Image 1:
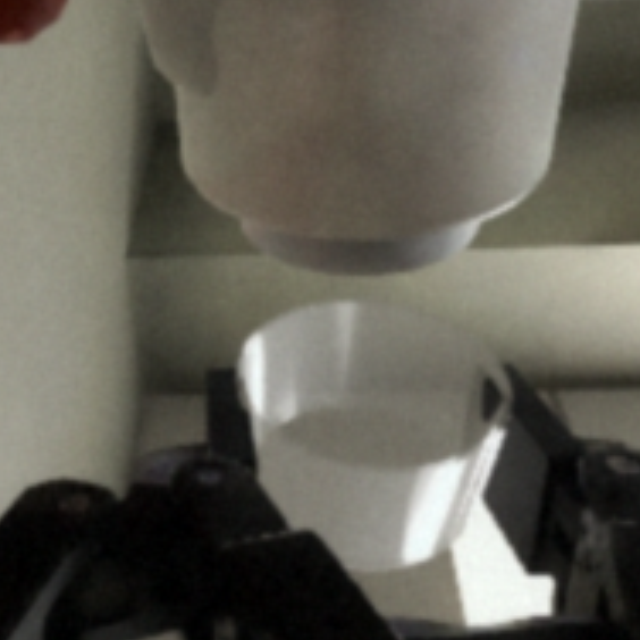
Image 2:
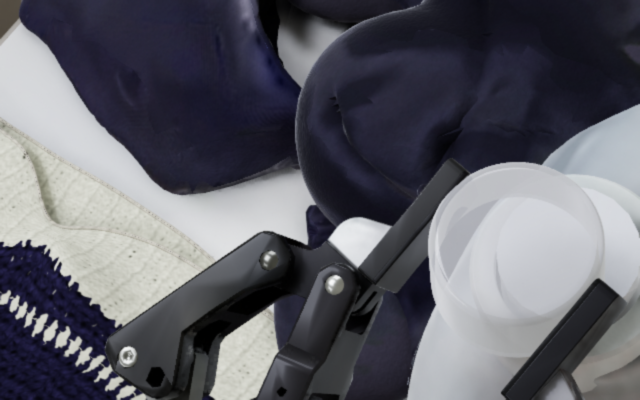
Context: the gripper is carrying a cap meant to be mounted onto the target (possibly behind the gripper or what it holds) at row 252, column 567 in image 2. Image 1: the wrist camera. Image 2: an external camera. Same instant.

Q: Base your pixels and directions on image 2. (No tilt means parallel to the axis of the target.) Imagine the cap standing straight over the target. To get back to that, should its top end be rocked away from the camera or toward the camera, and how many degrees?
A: Away from the camera, 2 degrees.

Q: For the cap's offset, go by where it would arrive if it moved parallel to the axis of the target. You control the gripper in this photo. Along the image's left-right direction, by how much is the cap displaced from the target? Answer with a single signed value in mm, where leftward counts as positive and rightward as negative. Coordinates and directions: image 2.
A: +14.6 mm

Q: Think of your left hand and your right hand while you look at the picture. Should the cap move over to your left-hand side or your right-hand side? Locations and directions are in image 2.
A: It should move over to the right-hand side.

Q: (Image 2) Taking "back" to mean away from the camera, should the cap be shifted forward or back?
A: back

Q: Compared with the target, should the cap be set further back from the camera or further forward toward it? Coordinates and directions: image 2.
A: Further back

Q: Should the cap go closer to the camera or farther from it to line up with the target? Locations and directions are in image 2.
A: Farther

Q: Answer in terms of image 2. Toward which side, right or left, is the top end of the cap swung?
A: right
